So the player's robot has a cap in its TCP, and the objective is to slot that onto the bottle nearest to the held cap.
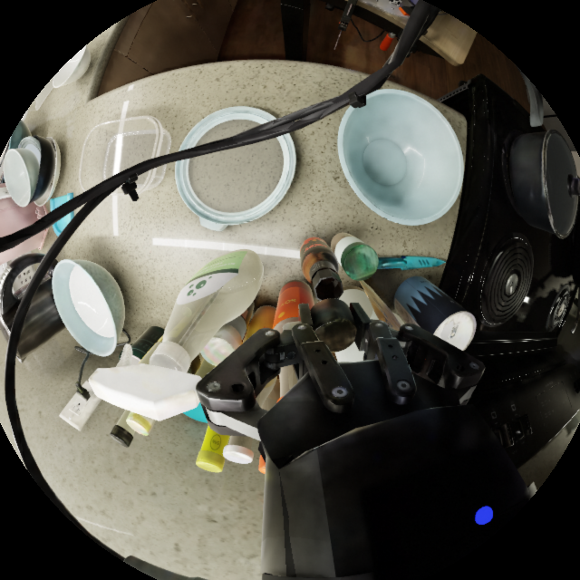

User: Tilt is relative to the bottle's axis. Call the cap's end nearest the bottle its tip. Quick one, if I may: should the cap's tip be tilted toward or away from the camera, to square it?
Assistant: Away
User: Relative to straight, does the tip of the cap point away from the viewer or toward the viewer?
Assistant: toward
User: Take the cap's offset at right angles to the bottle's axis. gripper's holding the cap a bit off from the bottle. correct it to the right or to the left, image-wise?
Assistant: to the right
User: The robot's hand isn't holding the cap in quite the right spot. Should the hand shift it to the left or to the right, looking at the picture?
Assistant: It should shift it to the right.
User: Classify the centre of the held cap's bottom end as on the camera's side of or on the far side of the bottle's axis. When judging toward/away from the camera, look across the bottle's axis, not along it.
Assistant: Far side
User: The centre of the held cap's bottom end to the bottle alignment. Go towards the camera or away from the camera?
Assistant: Towards
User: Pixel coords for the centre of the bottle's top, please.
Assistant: (328, 290)
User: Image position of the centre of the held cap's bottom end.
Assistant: (329, 315)
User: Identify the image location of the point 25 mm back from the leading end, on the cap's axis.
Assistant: (334, 338)
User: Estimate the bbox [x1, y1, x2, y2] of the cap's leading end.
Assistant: [308, 298, 350, 331]
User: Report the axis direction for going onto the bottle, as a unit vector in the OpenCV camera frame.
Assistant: [0.02, -0.40, 0.92]
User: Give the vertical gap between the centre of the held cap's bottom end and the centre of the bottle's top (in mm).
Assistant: 35.9 mm
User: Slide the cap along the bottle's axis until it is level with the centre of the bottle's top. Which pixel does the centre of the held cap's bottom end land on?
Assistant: (324, 296)
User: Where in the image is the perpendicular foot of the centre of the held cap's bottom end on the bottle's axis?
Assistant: (335, 308)
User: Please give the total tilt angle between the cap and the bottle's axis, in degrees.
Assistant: 9°
